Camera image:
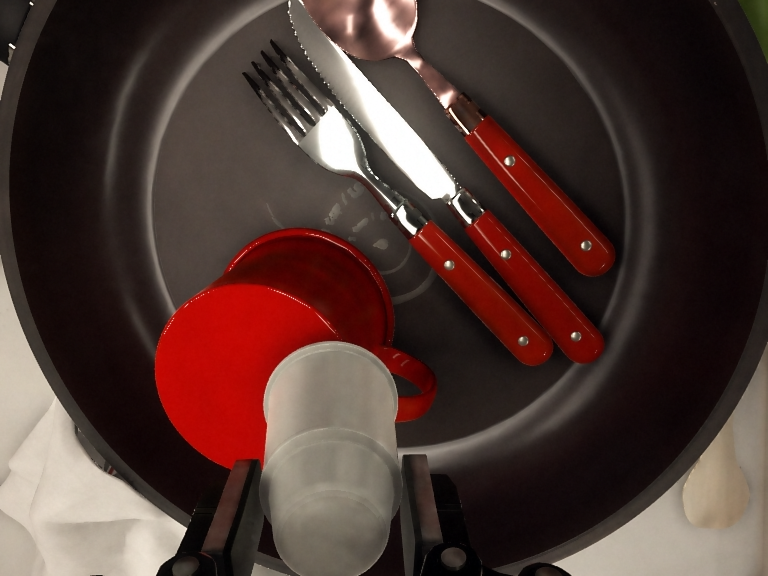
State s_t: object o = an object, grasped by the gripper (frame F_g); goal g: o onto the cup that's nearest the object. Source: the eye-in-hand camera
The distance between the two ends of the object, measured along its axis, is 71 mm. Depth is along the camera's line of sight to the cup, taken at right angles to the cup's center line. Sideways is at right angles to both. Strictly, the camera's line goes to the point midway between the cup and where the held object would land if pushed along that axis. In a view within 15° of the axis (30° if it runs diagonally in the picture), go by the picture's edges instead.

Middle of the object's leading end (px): (331, 402)
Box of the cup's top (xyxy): [154, 284, 359, 477]
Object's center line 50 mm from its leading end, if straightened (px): (291, 488)
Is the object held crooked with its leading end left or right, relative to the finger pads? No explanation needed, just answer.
Left
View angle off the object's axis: 27.6°
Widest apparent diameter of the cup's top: 213 px
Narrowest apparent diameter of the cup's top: 184 px
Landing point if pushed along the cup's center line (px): (339, 384)
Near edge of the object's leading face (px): (364, 348)
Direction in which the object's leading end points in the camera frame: [-0.08, -0.29, 0.95]
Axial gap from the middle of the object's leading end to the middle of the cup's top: 14.4 mm
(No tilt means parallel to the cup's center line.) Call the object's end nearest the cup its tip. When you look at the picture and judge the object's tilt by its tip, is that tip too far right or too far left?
The tip is too far left.
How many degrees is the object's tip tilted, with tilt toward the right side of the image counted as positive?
-10.7°
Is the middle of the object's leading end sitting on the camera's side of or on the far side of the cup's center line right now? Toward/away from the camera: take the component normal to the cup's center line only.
Camera's side
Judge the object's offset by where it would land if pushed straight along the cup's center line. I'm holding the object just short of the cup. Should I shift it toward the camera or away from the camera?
I should shift it away from the camera.
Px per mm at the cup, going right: 2.6
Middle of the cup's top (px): (254, 385)
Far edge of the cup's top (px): (209, 461)
